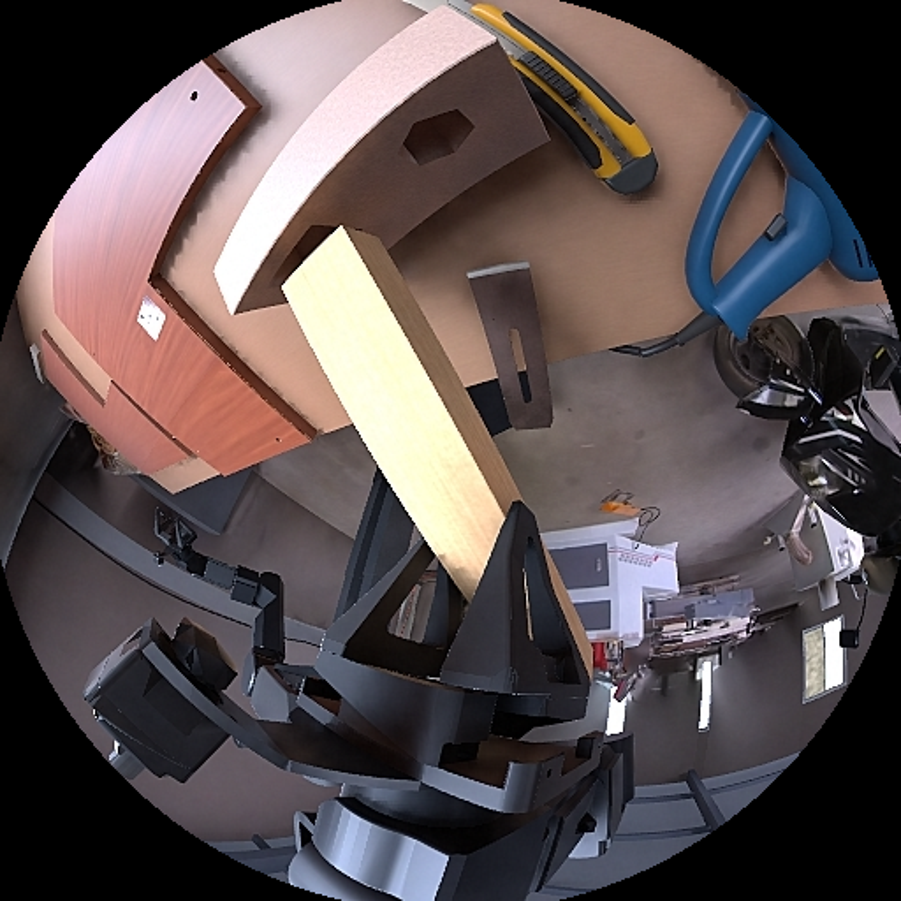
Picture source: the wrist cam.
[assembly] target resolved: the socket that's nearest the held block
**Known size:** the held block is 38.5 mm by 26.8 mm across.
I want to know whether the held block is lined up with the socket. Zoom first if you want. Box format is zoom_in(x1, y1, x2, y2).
zoom_in(120, 70, 570, 520)
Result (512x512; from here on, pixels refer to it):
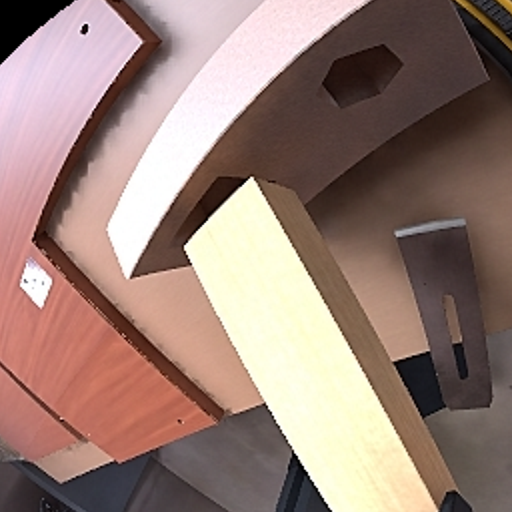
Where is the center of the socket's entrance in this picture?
x=218, y=213
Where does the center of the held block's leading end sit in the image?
x=238, y=215
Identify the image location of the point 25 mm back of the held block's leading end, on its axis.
x=266, y=267
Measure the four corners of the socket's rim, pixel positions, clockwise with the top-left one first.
x=218, y=175, x=276, y=181, x=219, y=242, x=165, y=249
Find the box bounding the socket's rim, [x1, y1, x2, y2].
[165, 175, 276, 249]
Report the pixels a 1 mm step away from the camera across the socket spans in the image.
1.1
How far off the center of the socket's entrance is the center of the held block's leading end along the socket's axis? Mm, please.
11.9 mm
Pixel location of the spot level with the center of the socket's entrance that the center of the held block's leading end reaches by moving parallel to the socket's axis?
x=226, y=193
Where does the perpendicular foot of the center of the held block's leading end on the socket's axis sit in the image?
x=229, y=234
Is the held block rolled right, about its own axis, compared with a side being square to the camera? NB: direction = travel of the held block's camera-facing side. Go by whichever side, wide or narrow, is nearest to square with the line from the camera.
No
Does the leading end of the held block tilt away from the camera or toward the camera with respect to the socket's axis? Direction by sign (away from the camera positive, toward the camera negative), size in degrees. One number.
1
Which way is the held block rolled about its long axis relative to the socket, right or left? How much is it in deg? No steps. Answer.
9° right
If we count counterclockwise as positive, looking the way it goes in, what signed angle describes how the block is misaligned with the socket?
-9°
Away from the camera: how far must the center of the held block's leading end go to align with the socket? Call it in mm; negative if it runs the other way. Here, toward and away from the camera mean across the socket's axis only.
11.7
